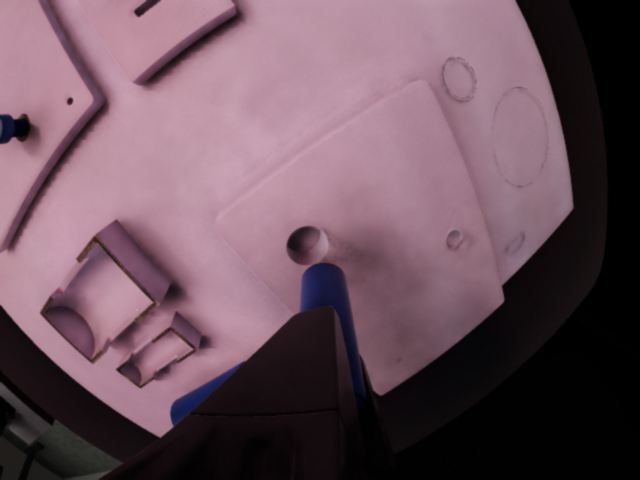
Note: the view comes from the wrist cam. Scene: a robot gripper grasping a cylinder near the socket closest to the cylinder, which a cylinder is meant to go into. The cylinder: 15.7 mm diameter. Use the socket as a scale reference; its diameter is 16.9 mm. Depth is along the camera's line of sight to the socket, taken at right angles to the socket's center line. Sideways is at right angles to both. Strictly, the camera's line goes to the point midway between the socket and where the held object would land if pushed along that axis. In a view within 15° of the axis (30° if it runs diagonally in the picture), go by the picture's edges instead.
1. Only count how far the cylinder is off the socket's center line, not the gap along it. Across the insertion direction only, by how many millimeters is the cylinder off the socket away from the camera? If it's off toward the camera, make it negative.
+5 mm

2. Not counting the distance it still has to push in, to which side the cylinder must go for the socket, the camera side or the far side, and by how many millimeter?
To the camera side, 5 mm.

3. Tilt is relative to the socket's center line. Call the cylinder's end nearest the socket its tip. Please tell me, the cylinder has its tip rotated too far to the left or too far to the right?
Too far to the right.

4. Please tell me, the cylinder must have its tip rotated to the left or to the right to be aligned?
To the left.
